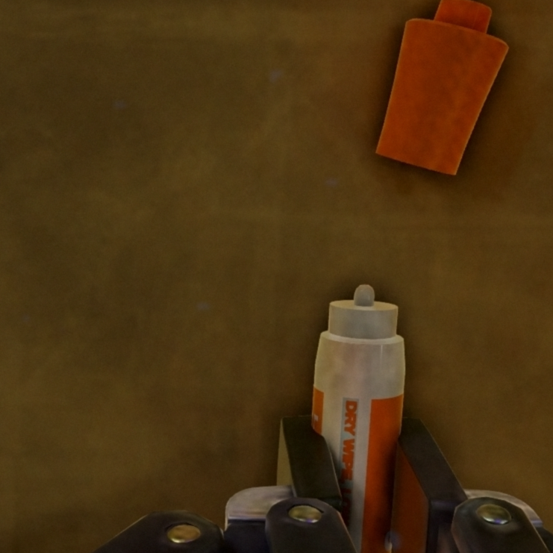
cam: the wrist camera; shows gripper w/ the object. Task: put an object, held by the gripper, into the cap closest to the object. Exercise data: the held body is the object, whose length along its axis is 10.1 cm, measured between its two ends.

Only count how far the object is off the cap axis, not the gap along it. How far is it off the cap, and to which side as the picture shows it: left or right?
2.0 mm to the left
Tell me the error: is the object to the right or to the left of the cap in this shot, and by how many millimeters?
To the left, 2.0 millimeters
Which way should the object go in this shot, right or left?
It should go right.
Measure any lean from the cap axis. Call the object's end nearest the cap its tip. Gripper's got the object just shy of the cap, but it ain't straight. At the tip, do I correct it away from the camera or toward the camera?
Toward
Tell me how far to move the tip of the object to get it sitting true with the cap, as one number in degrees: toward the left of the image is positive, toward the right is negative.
-14°
